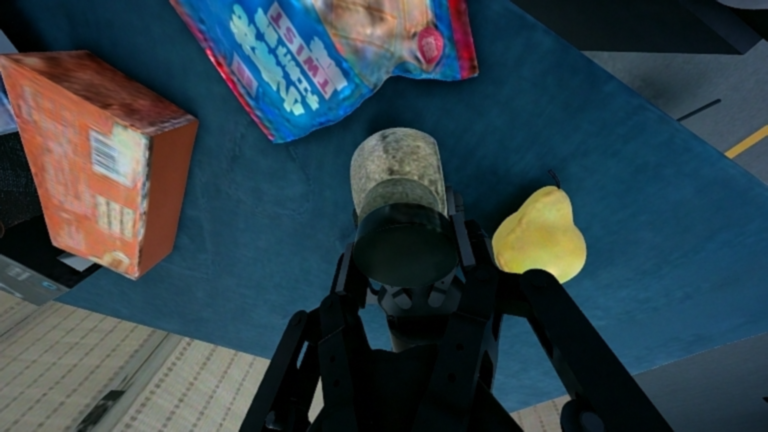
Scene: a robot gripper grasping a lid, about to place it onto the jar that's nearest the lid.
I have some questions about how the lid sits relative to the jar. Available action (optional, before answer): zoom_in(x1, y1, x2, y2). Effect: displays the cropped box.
zoom_in(330, 120, 510, 300)
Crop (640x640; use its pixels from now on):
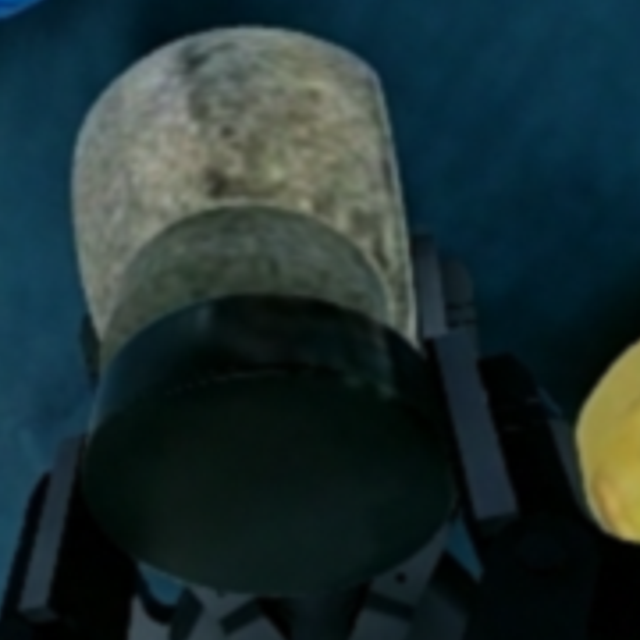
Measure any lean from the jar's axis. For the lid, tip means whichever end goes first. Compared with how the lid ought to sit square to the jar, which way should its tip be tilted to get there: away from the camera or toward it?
Away from the camera
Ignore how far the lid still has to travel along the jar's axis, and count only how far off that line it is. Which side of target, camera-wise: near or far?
Far.
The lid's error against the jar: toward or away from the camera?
Away
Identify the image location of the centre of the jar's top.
[245, 380]
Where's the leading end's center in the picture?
[265, 420]
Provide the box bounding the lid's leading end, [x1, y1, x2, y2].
[97, 287, 440, 520]
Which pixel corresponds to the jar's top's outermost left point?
[97, 374]
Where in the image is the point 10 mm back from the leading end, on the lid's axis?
[265, 464]
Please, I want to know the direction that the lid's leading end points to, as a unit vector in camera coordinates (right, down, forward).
[0.07, -0.68, 0.73]
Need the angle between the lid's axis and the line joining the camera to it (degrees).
48
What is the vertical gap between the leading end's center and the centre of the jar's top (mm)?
7
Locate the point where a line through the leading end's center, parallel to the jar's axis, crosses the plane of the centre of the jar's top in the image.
[266, 393]
